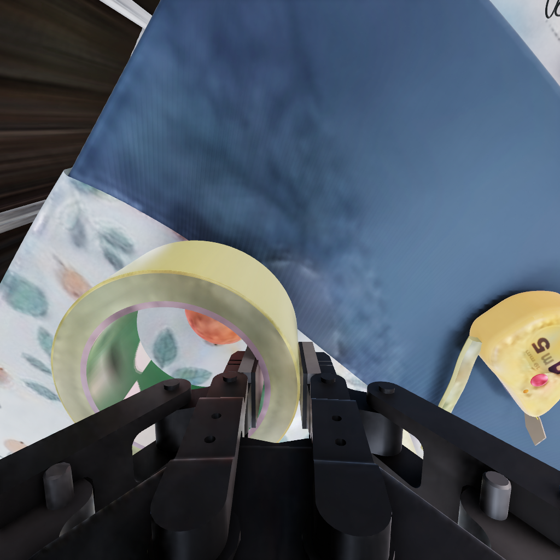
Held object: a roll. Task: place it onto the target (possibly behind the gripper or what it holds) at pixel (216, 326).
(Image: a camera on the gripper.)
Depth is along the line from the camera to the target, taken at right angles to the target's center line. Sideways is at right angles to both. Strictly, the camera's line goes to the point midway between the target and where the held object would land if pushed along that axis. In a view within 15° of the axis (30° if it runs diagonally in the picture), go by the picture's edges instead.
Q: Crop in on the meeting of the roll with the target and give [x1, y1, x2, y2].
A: [60, 200, 370, 510]
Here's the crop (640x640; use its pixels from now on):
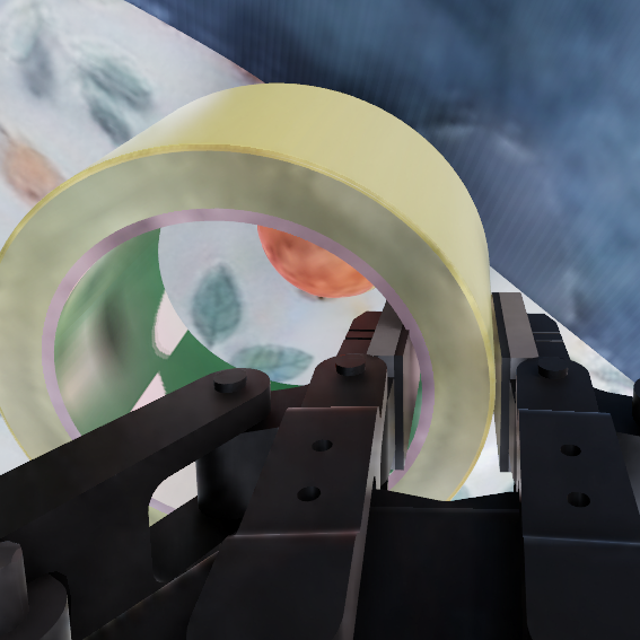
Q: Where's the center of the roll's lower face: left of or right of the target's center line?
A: left
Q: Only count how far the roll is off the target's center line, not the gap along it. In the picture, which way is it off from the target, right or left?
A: left
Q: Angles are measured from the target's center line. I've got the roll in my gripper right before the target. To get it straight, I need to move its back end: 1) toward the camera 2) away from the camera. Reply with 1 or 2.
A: 2
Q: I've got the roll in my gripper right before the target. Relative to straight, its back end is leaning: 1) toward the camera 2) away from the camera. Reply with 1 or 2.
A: 1
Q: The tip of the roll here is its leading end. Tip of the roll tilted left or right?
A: Right
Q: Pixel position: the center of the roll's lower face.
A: x=296, y=271
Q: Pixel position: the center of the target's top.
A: x=322, y=260
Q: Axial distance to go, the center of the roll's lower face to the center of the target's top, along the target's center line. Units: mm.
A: 6.5 mm
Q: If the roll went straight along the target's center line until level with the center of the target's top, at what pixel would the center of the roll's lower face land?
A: x=302, y=258
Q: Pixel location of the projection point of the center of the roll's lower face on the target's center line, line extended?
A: x=317, y=274
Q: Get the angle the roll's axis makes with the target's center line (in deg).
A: 5 deg
